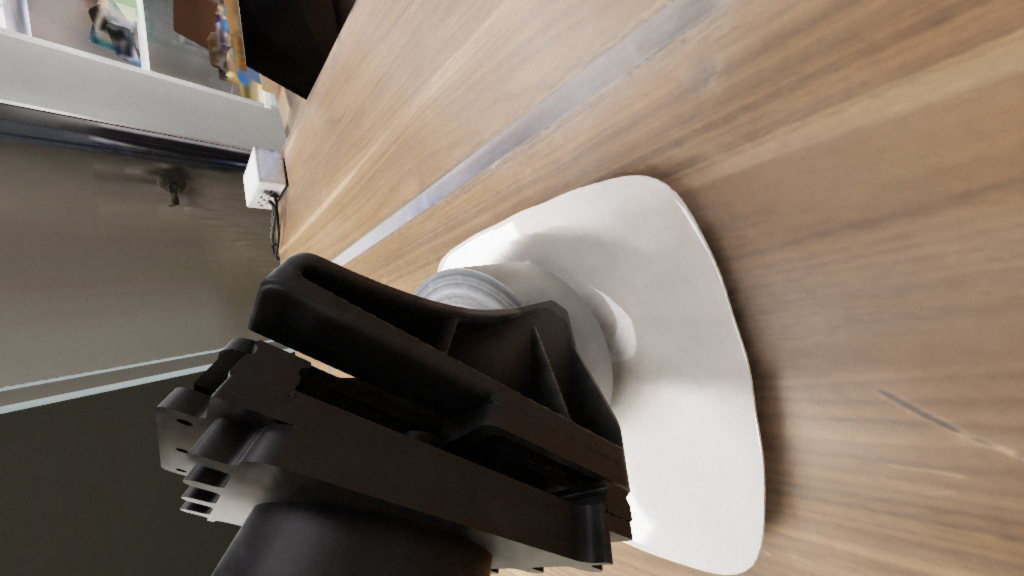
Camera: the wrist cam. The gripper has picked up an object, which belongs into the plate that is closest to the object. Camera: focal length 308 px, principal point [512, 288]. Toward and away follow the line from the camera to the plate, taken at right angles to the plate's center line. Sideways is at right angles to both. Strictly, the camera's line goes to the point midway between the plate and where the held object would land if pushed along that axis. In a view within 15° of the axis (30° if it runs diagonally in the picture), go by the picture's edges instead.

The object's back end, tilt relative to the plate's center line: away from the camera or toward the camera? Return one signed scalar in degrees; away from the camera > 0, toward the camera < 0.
-1.6
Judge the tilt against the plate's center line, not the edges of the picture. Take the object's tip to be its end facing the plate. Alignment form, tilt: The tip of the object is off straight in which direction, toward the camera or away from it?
The tip is off straight by 1.6° away from the camera.
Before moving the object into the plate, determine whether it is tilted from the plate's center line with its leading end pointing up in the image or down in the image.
Up
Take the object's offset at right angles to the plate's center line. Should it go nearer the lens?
Yes
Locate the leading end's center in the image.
[518, 357]
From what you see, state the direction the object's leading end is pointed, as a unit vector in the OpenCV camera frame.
[0.61, -0.13, 0.78]
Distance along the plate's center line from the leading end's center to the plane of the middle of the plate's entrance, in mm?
4.8 mm
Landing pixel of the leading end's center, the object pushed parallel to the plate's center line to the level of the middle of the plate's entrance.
[522, 356]
